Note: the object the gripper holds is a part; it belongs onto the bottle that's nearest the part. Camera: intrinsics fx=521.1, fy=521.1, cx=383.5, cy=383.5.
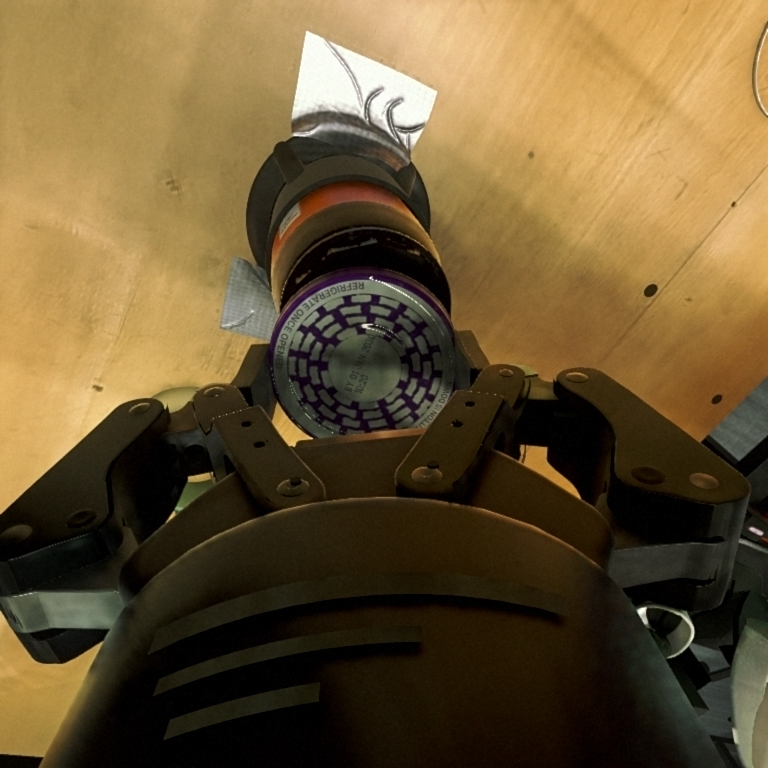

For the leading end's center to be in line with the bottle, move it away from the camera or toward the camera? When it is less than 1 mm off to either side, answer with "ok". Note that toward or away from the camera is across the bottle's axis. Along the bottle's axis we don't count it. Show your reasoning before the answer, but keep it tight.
Leading end at (364, 361), bottle at (371, 326)
Gap along the axis ≈ 7.8 mm
Pushed straight on, it lands at (361, 351)
Its miss has a component of 21.3 px away from the camera
Scale that way ≈ 2.44 px/mm
Offset = 21.3 / 2.44 = 8.7 mm
So: toward

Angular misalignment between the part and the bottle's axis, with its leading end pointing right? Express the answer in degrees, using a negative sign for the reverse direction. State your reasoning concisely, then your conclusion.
Leading end at (364, 361)
10 mm back along its center line: (365, 371)
If it were straight, that would be at (368, 375)
The difference has a component of 2.3 px left
At about 2.94 px/mm, that's 2.3 / 2.94 = 0.8 mm
Its rear end leans asin(0.8 / 10) = 5° that way, so its leading end points right
So: 5

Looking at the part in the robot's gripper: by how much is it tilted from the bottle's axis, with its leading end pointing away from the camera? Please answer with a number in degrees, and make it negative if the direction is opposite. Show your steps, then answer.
If it were straight, the part would be seen about 30° from end-on
It's seen about 21° from end-on
Its rear end leans 30 - 21 = 9° toward the camera, so its leading end points away from the camera
So: 9
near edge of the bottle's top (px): (348, 246)
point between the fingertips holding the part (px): (364, 355)
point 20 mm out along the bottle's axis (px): (379, 352)
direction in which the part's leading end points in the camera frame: [-0.04, -0.40, 0.92]
